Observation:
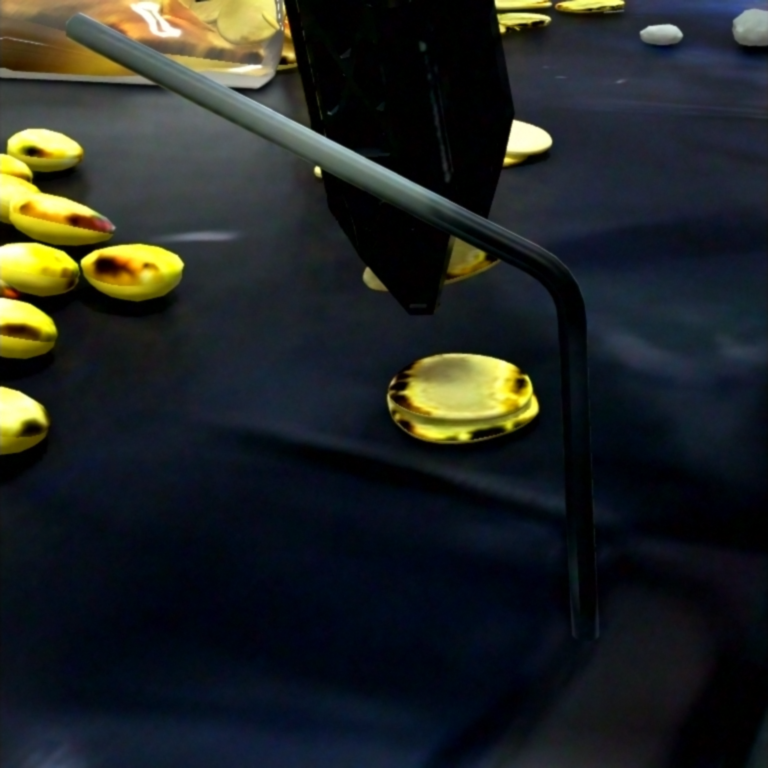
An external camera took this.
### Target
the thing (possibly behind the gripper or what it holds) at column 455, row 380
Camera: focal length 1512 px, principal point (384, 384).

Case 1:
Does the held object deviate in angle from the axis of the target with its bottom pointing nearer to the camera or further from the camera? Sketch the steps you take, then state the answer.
If it were straight, the held object would be seen about 70° from end-on
It's seen about 74° from end-on
Its top leans 74 - 70 = 4° further from the camera, so its bottom points nearer to the camera
Answer: nearer

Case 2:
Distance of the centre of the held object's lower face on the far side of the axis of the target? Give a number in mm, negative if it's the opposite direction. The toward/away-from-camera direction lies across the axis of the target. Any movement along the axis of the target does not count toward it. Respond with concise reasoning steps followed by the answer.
Bottom at (435, 269), target at (455, 380)
Gap along the axis ≈ 25.0 mm
Pushed straight on, it lands at (436, 371)
Its miss has a component of 9.6 px further from the camera
Scale that way ≈ 1.75 px/mm
Offset = 9.6 / 1.75 = 5.5 mm
Answer: 5.5

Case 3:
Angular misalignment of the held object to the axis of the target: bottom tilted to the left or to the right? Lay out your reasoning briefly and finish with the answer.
Bottom at (435, 269)
10 mm back along its center line: (425, 227)
If it were straight, that would be at (434, 227)
The difference has a component of 8.9 px to the left
At about 4.49 px/mm, that's 8.9 / 4.49 = 2.0 mm
Its top leans asin(2.0 / 10) = 12° that way, so its bottom points to the right
Answer: right

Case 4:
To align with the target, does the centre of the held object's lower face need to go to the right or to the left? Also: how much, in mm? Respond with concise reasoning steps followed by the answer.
Bottom at (435, 269), target at (455, 380)
Gap along the axis ≈ 25.0 mm
Pushed straight on, it lands at (436, 371)
Its miss has a component of 18.0 px to the left
Scale that way ≈ 4.35 px/mm
Offset = 18.0 / 4.35 = 4.1 mm
Answer: 4.1 mm right

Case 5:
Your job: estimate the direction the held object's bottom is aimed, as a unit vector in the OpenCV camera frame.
[0.22, 0.91, 0.34]

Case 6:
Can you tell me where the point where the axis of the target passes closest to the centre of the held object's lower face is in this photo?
(453, 277)
